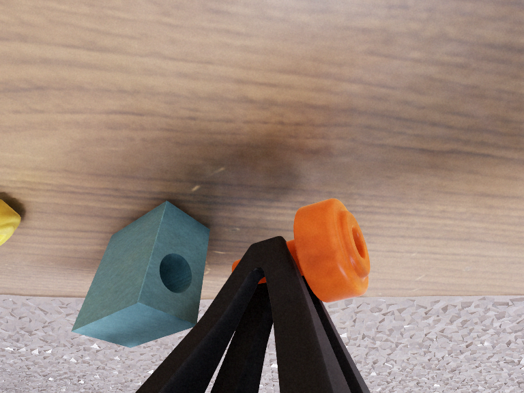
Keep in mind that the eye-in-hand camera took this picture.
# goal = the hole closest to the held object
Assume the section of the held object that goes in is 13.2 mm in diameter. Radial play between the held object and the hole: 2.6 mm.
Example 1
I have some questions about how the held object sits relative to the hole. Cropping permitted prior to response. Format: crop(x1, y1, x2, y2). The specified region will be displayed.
crop(110, 123, 380, 393)
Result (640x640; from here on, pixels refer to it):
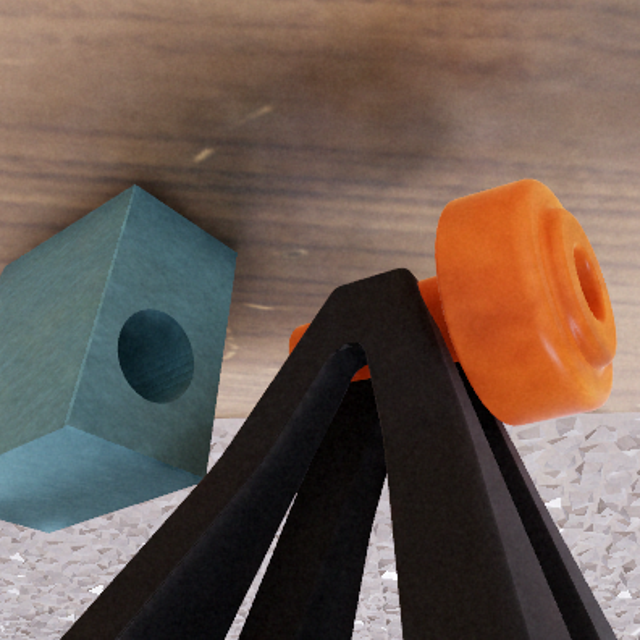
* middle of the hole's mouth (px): (157, 355)
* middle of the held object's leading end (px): (305, 353)
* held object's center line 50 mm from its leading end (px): (589, 282)
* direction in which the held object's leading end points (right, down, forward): [-0.83, 0.32, 0.46]
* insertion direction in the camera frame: [-0.80, 0.42, 0.43]
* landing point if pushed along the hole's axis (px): (180, 404)
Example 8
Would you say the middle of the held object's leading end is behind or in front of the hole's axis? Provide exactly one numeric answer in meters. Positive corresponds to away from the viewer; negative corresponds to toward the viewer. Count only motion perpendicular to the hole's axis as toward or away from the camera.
0.001
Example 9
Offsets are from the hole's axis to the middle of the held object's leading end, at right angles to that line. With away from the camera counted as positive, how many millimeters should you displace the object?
-1 mm
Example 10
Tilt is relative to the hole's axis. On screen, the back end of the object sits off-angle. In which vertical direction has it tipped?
Down
